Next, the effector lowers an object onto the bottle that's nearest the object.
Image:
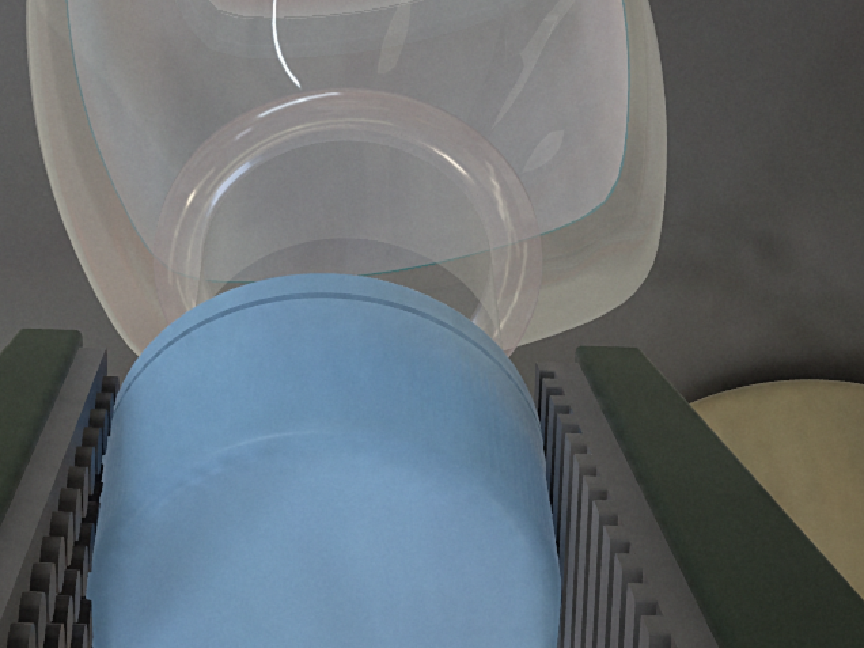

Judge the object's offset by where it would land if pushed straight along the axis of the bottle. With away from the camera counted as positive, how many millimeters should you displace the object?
2 mm
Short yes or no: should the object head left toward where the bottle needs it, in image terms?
No
